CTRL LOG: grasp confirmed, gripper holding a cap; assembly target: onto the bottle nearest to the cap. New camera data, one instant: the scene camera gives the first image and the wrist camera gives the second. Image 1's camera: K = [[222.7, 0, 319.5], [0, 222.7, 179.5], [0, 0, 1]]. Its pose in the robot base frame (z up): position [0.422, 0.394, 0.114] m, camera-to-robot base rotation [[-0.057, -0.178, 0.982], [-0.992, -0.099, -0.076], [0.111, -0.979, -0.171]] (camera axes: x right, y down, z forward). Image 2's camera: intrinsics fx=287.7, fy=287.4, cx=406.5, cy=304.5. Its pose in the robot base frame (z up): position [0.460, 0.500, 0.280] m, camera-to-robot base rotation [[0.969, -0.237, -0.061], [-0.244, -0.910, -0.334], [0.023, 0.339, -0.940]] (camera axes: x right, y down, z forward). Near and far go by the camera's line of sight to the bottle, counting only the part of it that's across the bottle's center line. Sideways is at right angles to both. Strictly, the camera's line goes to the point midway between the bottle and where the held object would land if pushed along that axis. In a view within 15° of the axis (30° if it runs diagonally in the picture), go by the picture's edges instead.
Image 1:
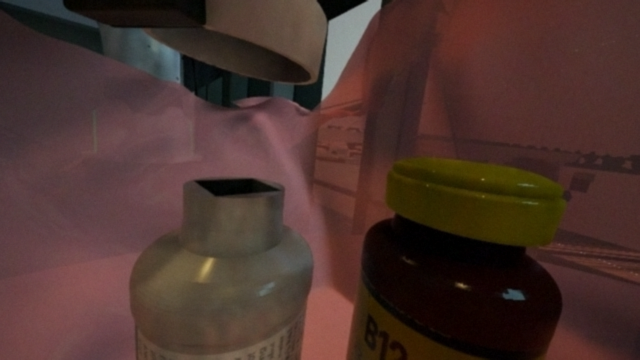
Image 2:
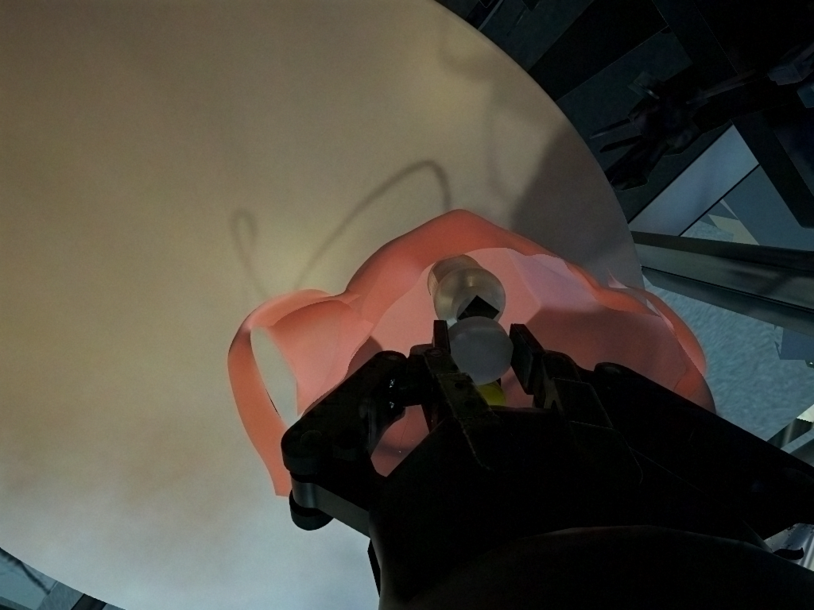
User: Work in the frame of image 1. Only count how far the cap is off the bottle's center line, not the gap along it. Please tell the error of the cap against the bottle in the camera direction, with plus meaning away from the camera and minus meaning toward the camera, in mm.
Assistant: -12 mm
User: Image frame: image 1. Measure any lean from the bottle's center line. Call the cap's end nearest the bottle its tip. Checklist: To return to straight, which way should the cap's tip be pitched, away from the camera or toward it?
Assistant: The tip should be pitched 4° toward the camera.
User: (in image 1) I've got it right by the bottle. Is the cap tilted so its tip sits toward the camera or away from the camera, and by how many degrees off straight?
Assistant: Tip away from the camera, 4°
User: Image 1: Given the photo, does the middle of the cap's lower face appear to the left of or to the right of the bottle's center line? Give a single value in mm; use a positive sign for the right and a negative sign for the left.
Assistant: -1
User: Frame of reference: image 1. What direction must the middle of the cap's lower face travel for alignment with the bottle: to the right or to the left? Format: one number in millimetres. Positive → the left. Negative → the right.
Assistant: -1
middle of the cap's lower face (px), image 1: (240, 61)
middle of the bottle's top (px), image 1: (237, 185)
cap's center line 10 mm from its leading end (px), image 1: (246, 16)
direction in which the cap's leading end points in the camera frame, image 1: [-0.20, 0.96, 0.21]
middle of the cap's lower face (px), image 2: (474, 345)
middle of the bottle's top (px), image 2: (478, 315)
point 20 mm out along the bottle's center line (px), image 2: (486, 326)
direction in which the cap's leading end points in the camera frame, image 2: [0.00, -0.43, 0.90]
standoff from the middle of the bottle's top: 34 mm
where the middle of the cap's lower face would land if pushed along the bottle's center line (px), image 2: (462, 322)
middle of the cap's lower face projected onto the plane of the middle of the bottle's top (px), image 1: (234, 195)
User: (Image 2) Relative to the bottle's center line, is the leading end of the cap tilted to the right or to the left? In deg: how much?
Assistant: right, 4 degrees
